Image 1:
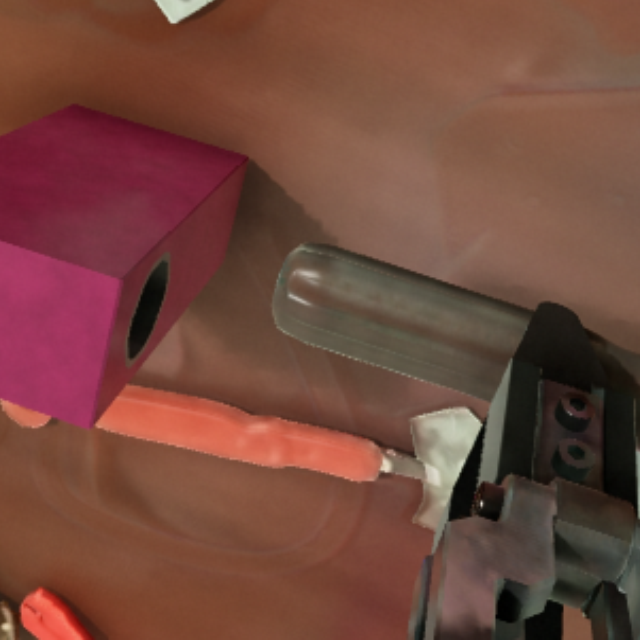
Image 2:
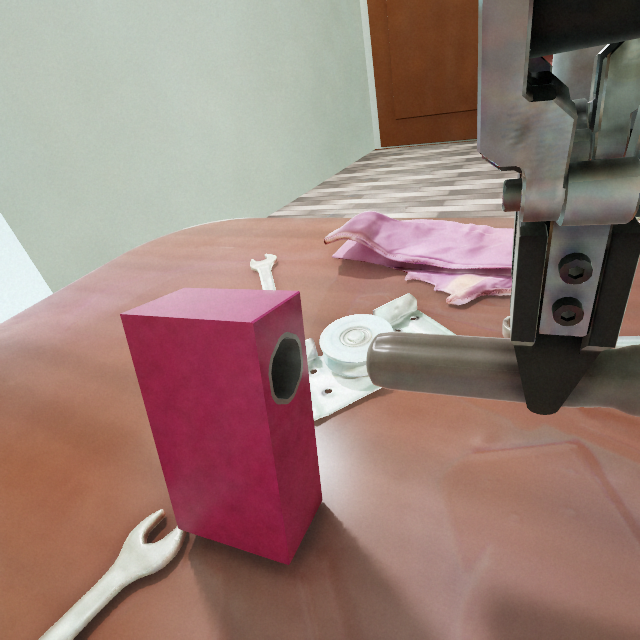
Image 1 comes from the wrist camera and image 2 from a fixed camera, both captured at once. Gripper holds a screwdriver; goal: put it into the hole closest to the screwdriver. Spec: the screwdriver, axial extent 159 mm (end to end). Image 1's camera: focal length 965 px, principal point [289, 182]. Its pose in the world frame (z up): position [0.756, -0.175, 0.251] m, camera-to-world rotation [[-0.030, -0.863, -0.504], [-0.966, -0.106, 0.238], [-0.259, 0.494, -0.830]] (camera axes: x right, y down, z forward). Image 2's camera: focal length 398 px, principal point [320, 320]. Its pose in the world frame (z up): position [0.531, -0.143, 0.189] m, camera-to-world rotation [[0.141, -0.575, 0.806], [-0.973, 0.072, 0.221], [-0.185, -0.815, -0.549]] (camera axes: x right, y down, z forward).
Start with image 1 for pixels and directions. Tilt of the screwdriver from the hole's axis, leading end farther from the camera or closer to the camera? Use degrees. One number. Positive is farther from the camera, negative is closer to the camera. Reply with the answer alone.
0.7
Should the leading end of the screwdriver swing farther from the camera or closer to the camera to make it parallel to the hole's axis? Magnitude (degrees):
closer, 0.7 degrees
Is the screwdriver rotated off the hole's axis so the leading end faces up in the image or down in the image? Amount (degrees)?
up, 0.5 degrees
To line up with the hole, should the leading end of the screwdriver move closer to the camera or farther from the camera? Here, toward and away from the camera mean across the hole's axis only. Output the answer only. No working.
farther
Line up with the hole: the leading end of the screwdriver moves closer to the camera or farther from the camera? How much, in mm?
farther, 6 mm
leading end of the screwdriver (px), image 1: [279, 280]
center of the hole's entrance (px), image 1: [148, 309]
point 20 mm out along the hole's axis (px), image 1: [237, 338]
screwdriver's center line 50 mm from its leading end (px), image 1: [519, 358]
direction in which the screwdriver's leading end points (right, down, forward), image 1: [-0.95, -0.29, 0.14]
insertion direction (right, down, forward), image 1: [-0.95, -0.29, 0.12]
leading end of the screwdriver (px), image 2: [370, 359]
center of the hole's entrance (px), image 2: [287, 368]
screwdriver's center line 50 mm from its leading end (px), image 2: [529, 372]
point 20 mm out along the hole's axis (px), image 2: [341, 374]
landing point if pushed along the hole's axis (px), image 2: [305, 353]
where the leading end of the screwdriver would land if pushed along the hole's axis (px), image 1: [164, 244]
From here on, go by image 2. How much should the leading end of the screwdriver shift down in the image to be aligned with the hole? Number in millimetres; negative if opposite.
6
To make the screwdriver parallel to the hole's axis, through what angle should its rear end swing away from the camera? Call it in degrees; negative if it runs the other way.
0.6
